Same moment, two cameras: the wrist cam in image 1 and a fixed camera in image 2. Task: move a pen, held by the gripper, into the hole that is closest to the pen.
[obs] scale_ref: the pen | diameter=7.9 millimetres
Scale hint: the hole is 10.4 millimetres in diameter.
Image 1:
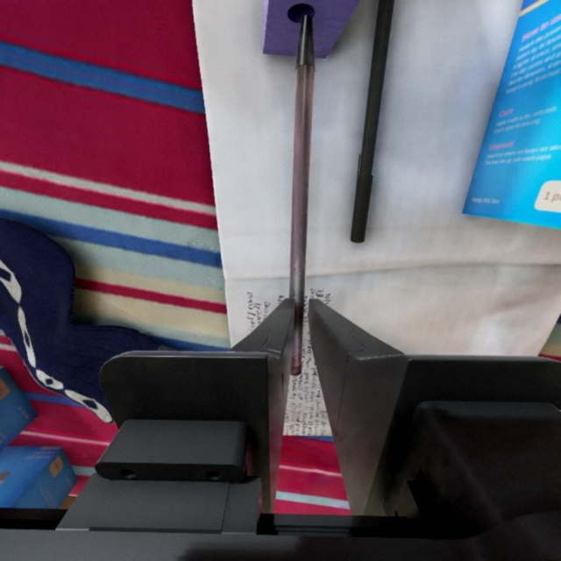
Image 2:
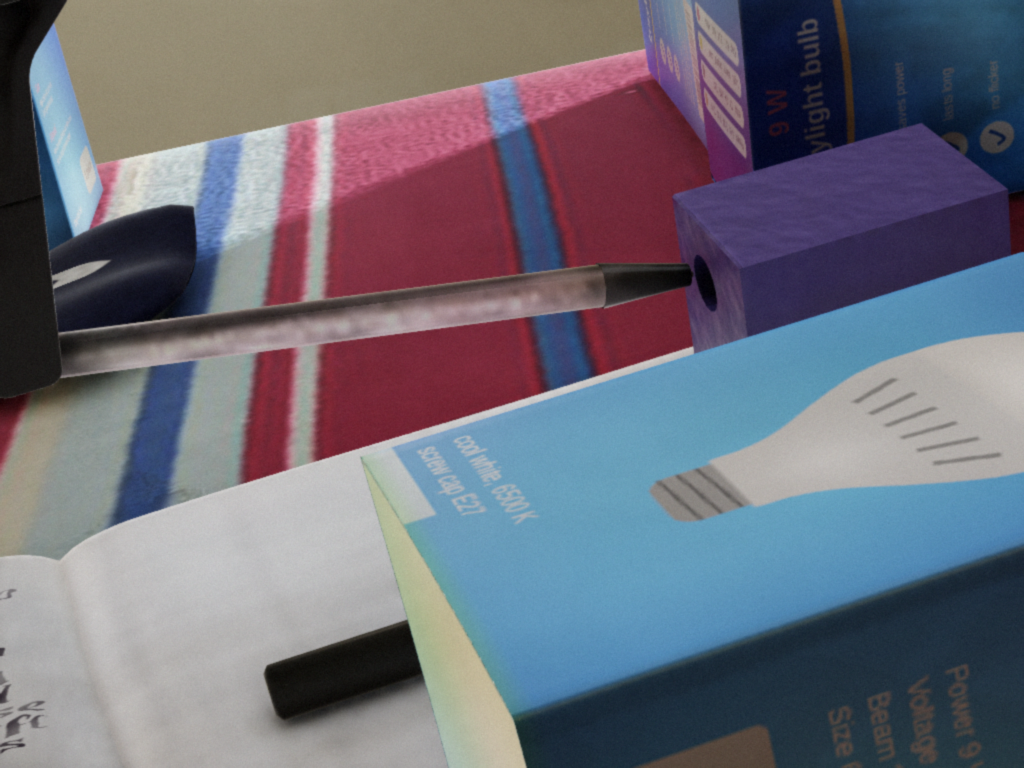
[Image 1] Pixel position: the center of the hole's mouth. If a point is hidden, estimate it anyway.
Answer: (301, 13)
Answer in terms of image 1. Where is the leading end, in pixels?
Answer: (307, 16)
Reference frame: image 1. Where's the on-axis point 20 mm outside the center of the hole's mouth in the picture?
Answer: (299, 80)
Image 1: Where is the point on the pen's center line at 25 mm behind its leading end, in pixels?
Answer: (304, 95)
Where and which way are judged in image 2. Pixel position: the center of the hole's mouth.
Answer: (705, 283)
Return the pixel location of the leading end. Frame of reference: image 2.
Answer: (693, 273)
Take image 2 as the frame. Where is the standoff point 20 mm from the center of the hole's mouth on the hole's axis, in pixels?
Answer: (598, 315)
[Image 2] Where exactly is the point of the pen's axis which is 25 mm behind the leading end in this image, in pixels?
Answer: (555, 291)
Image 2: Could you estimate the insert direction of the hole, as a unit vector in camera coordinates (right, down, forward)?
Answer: [0.94, -0.28, 0.16]
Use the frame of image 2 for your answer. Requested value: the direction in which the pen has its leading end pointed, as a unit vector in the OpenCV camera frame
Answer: [0.97, -0.13, 0.21]
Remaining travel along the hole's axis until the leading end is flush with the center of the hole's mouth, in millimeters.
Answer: 2 mm
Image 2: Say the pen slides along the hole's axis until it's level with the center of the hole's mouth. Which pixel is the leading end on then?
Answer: (706, 269)
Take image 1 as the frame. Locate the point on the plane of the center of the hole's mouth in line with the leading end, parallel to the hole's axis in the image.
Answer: (307, 7)
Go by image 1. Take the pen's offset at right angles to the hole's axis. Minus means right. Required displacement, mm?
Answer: 2 mm
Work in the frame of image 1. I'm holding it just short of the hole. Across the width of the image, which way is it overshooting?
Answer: To the right.
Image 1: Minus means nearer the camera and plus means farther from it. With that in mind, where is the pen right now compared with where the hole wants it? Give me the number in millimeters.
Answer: -3 mm
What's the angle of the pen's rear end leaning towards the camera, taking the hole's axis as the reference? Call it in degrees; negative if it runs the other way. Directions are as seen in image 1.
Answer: 9.1
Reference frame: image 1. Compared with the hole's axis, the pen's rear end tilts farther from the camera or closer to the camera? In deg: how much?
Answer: 9.1° closer
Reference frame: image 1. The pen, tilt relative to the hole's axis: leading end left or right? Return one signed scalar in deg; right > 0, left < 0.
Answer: 0.2
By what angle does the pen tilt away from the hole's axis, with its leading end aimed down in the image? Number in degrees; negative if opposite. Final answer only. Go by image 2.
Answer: 8.7
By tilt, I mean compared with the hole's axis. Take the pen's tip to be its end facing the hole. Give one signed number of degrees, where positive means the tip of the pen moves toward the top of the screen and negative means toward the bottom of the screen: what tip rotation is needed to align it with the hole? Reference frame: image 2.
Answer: 8.7
